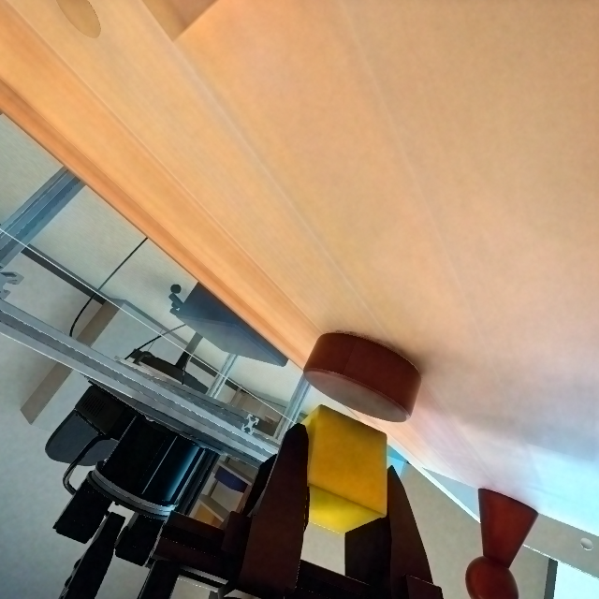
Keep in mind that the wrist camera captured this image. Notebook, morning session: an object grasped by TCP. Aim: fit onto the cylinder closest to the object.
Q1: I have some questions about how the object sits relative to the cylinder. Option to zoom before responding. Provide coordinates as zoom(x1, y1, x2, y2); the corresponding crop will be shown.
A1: zoom(180, 330, 440, 590)
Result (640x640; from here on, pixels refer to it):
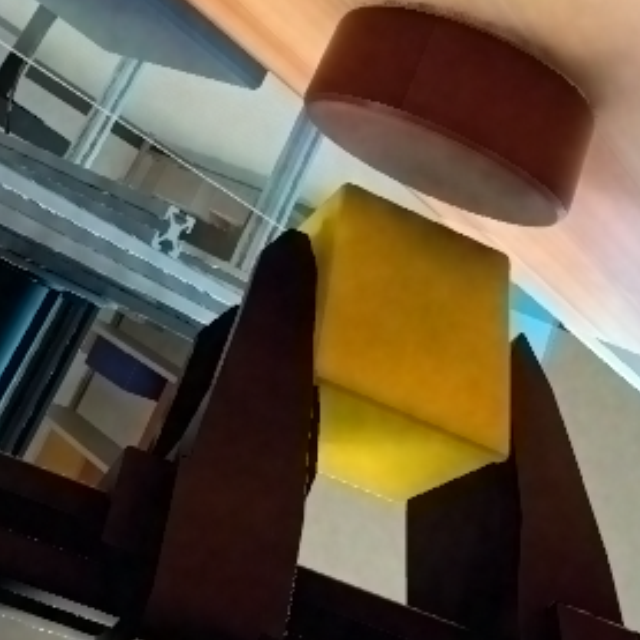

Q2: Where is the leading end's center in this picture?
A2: (384, 253)

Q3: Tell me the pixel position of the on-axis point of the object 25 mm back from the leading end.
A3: (364, 416)

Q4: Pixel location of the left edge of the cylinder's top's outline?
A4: (300, 110)

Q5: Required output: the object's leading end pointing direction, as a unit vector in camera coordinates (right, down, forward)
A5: [0.19, -0.63, 0.76]

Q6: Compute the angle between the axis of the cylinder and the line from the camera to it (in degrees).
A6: 77 degrees

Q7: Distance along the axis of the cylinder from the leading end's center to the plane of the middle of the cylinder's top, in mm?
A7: 11.8 mm

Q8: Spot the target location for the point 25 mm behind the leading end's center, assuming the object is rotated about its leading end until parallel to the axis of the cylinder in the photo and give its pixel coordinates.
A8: (321, 412)

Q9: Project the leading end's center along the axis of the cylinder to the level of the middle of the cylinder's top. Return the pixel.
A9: (411, 186)

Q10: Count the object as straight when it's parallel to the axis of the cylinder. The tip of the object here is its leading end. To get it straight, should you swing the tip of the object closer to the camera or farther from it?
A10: closer

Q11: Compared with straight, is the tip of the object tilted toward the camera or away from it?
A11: The tip is tilted 24° away from the camera.

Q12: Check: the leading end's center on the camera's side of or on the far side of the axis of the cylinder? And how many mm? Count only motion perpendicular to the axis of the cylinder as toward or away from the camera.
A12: Far side, 17.0 mm

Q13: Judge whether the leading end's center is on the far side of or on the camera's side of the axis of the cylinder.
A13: Far side
